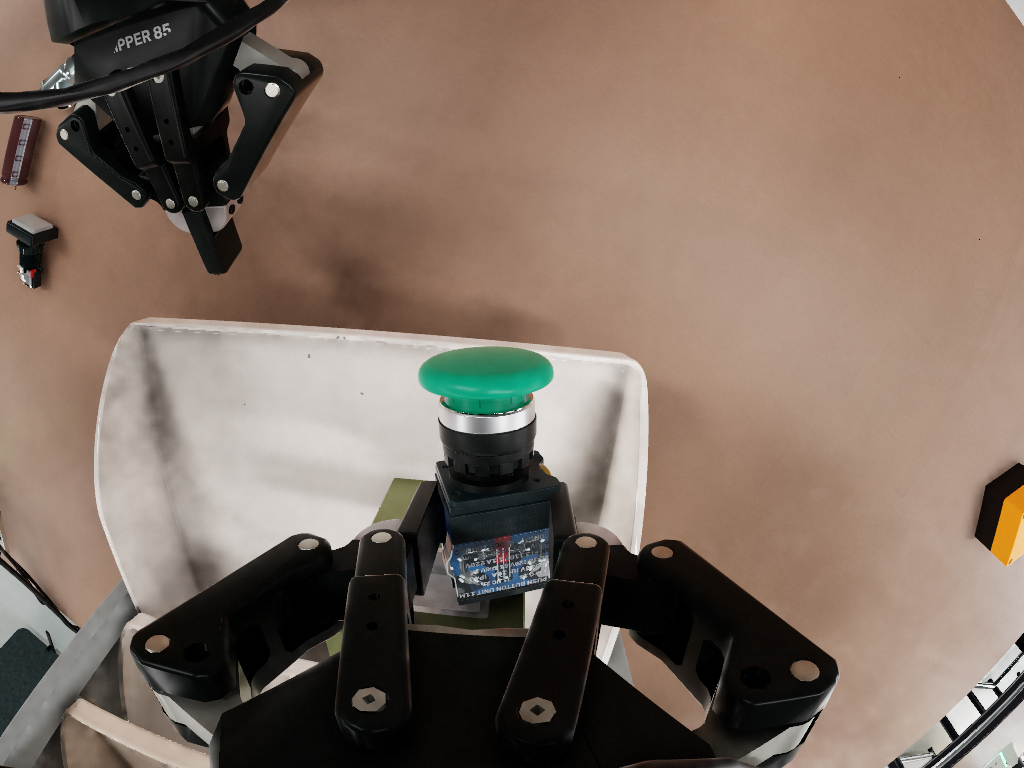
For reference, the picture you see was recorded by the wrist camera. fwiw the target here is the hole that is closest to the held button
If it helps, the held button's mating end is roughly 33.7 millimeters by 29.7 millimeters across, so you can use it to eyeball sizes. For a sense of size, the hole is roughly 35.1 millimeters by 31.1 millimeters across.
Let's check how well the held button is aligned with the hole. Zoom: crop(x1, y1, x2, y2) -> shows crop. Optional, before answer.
crop(360, 310, 770, 720)
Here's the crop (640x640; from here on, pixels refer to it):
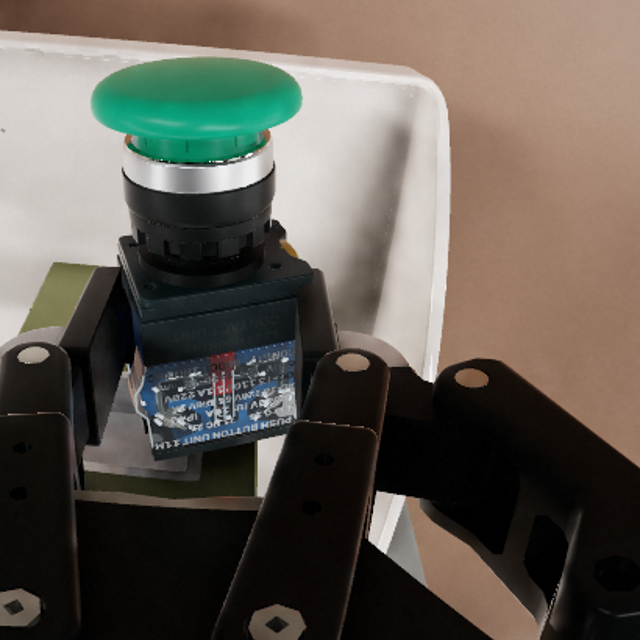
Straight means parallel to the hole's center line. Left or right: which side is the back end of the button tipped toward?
Left
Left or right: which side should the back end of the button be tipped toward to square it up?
Right
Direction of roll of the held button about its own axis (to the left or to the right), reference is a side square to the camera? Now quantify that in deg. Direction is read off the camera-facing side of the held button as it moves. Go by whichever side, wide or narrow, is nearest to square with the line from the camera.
14° right
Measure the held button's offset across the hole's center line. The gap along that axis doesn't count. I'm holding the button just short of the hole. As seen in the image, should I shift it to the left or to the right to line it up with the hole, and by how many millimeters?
To the left, 21.4 mm
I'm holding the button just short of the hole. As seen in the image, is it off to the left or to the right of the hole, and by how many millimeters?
To the right, 21.4 mm
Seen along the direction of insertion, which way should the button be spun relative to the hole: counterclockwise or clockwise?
It should be spun clockwise.
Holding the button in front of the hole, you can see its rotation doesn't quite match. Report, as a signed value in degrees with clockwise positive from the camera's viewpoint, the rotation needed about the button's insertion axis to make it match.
+19 degrees
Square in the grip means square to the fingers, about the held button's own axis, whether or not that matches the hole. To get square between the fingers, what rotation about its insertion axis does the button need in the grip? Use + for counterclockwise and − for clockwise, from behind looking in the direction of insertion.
-19°
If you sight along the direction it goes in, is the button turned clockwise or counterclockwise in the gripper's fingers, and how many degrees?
Counterclockwise, 19 degrees
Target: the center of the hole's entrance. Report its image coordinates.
(116, 418)
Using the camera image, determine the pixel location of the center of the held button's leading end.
(209, 408)
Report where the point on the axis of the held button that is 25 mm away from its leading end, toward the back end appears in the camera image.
(205, 318)
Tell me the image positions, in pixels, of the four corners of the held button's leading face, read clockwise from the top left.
(129, 383), (255, 360), (297, 432), (154, 462)
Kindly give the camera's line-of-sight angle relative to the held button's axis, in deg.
50
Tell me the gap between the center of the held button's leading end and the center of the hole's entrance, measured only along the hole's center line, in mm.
5.4
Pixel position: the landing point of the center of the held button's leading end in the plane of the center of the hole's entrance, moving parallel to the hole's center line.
(208, 424)
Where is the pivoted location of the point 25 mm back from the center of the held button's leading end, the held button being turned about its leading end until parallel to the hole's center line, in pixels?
(215, 320)
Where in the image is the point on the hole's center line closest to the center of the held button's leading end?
(116, 401)
